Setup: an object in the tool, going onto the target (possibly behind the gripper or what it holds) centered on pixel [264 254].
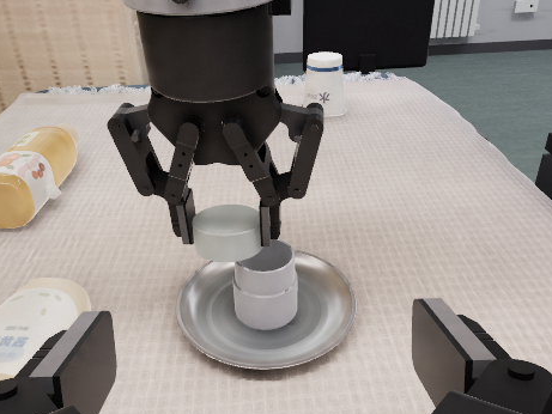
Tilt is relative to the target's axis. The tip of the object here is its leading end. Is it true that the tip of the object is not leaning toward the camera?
No
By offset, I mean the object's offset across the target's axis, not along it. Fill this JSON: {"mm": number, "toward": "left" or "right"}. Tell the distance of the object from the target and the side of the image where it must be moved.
{"mm": 25.6, "toward": "right"}
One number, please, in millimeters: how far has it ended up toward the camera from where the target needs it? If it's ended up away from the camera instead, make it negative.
-8.6 mm
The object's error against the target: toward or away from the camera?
Away
